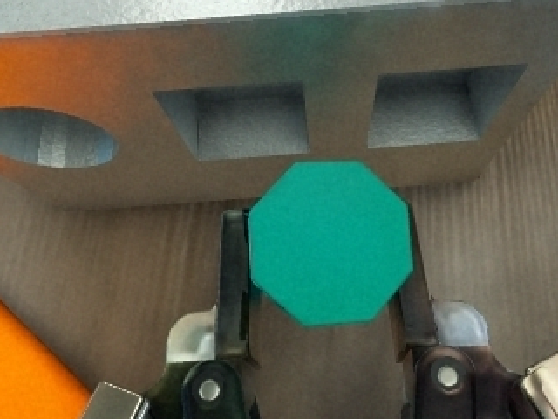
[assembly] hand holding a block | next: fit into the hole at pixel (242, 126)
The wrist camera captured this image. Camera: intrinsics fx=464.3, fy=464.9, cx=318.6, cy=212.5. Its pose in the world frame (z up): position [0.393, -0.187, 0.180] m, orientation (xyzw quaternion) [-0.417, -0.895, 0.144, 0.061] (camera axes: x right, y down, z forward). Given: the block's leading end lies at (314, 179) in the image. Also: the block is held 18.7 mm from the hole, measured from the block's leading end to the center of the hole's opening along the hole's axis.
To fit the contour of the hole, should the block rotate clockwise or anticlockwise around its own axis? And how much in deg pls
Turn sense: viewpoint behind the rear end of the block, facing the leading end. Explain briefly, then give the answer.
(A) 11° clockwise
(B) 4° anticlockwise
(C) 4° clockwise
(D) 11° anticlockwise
Across its leading end, its midline runs from (280, 179) to (346, 178)
Matched to the hole, that would run from (280, 181) to (347, 177)
So it's rolled about 11° clockwise
Final answer: D

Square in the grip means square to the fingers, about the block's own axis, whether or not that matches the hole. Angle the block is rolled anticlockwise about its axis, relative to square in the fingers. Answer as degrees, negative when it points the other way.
-11

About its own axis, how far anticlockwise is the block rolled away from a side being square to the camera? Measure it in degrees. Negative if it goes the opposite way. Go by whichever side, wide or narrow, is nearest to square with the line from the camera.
-10

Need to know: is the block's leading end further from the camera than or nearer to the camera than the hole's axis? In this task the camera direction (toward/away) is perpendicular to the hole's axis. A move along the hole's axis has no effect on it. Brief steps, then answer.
Leading end at (314, 179), hole at (242, 126)
Gap along the axis ≈ 18.7 mm
Pushed straight in, it lands at (309, 117)
Its miss has a component of 6.7 px nearer to the camera
Scale that way ≈ 1.74 px/mm
Offset = 6.7 / 1.74 = 3.9 mm
Final answer: Nearer

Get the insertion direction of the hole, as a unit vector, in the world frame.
[-0.72, -0.70, 0.00]

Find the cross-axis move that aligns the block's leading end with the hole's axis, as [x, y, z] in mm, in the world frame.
[13.6, -14.0, -2.4]

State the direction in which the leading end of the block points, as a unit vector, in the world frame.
[-0.71, -0.67, 0.19]

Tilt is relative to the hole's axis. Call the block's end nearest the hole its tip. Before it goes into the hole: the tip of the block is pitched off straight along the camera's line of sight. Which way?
Toward the lens

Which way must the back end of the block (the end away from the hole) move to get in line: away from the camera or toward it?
Toward it
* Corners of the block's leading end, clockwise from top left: (289, 161), (367, 160), (331, 191), (274, 192)
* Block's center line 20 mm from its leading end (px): (318, 253)
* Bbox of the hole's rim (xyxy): [151, 80, 309, 161]
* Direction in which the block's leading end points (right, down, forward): [-0.06, -0.99, 0.12]
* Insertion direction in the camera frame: [-0.07, -0.95, 0.31]
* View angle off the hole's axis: 61°
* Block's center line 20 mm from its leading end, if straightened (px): (319, 250)
